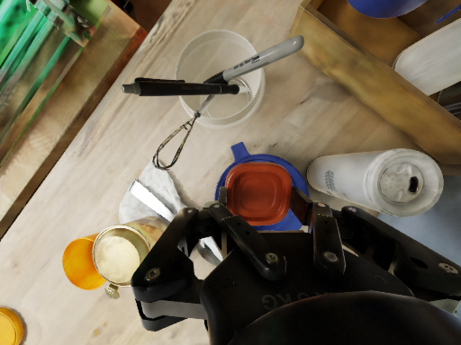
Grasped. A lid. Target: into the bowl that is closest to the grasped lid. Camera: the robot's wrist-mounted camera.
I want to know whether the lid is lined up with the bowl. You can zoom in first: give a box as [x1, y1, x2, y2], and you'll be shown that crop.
[140, 60, 360, 280]
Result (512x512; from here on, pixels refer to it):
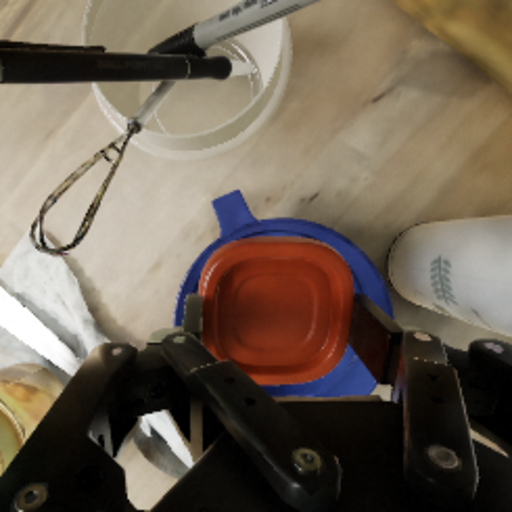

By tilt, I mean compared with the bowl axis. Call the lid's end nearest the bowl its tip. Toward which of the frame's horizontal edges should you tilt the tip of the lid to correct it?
Toward the bottom edge

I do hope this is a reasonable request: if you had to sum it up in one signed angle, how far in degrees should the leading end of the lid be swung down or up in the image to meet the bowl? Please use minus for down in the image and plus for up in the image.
-11.8°
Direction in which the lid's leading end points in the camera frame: [-0.02, -0.26, 0.97]
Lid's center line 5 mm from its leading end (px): (275, 314)

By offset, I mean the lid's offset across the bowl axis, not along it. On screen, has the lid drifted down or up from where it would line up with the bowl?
Up

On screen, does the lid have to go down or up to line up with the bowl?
Down
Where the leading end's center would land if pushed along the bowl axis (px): (270, 305)
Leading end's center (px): (272, 310)

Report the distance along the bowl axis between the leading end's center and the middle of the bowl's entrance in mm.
Unclear from nearly end-on: roughly 8 to 27 mm. A look from the side would settle it.

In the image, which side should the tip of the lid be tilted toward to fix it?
Right

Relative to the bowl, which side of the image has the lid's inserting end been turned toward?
Left
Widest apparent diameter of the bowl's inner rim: 213 px
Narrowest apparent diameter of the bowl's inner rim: 205 px
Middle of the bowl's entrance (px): (281, 328)

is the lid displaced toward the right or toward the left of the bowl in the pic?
toward the left

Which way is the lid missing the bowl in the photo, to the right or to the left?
It's missing it to the left.
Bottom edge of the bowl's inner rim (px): (279, 430)
